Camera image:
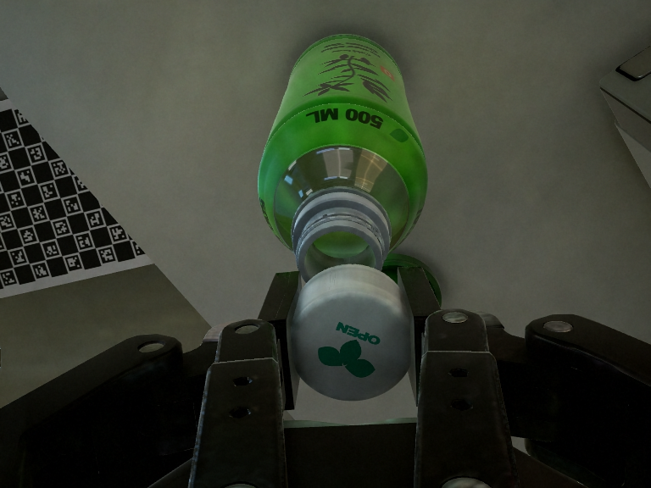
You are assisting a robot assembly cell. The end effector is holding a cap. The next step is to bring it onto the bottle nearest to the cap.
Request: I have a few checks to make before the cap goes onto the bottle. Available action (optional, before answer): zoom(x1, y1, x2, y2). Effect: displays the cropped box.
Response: zoom(260, 150, 510, 400)
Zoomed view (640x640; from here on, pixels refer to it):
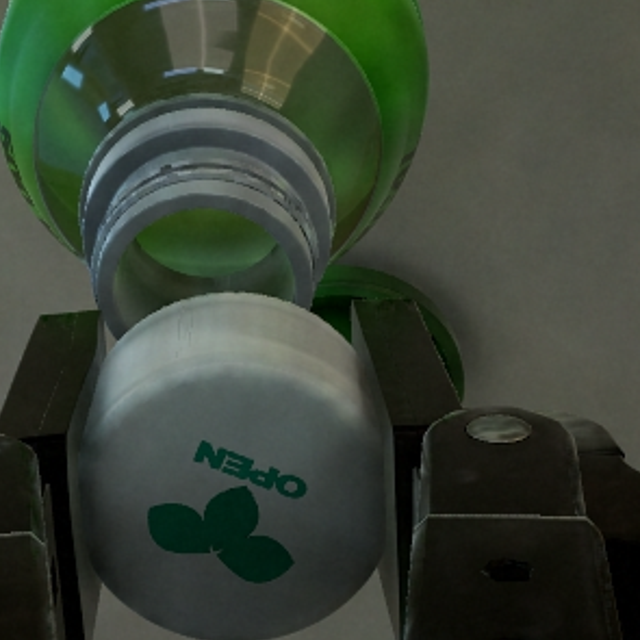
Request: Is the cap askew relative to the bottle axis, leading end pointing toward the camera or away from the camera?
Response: Away
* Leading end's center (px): (232, 425)
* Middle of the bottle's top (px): (204, 290)
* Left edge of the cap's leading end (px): (84, 422)
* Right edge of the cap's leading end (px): (381, 428)
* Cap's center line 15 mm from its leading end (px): (233, 498)
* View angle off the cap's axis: 26°
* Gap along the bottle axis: 27 mm
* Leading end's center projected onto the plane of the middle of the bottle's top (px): (232, 291)
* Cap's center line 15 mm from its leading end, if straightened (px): (232, 520)
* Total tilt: 9°
